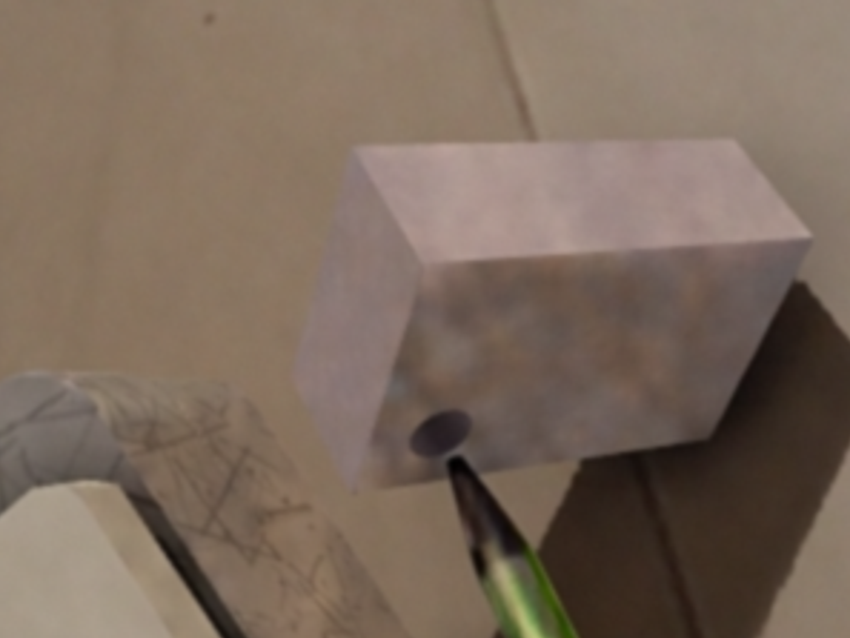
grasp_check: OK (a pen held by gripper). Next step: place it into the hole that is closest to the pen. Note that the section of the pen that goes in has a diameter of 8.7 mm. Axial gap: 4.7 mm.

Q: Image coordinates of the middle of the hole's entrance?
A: (441, 434)
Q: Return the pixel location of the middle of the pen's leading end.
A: (452, 456)
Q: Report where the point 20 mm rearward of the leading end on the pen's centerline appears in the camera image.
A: (501, 556)
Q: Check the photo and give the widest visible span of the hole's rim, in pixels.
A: 67
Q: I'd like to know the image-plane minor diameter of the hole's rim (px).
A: 39
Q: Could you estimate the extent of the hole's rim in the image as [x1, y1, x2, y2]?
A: [409, 410, 472, 457]
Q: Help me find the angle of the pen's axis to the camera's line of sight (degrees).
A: 58
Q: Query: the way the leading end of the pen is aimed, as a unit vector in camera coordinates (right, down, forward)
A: [-0.44, -0.77, 0.46]
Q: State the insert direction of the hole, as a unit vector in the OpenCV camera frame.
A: [-0.47, -0.72, 0.51]
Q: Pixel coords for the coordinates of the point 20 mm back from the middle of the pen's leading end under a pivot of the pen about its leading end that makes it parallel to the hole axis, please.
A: (505, 550)
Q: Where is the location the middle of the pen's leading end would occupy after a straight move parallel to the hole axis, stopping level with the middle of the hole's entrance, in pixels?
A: (440, 435)
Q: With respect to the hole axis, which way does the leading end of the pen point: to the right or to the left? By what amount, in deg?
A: 3° right
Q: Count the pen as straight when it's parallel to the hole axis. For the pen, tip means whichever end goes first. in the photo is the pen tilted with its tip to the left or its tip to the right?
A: right
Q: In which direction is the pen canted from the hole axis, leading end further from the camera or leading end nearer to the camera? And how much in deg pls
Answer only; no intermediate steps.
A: 3° nearer
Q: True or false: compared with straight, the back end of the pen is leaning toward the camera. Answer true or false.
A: false
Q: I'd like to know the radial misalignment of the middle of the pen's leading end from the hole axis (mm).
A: 0.3
